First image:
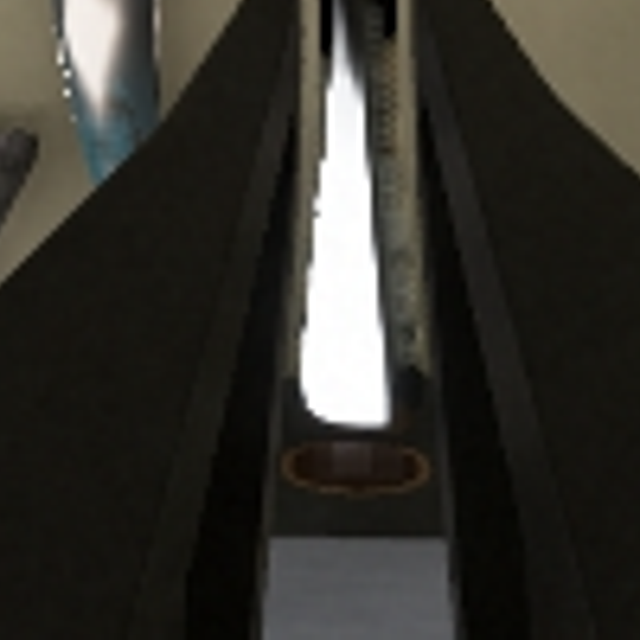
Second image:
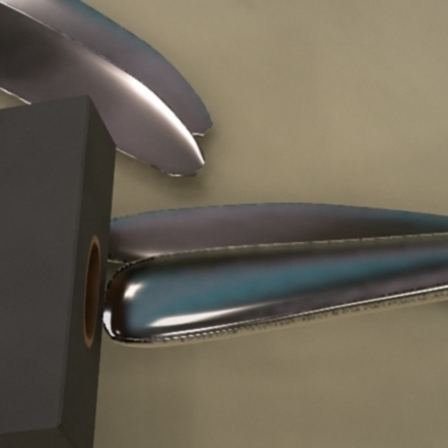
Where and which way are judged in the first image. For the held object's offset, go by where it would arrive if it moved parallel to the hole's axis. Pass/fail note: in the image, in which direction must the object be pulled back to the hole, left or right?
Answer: Left
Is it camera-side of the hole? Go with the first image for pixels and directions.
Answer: No.
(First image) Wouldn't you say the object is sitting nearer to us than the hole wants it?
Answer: No
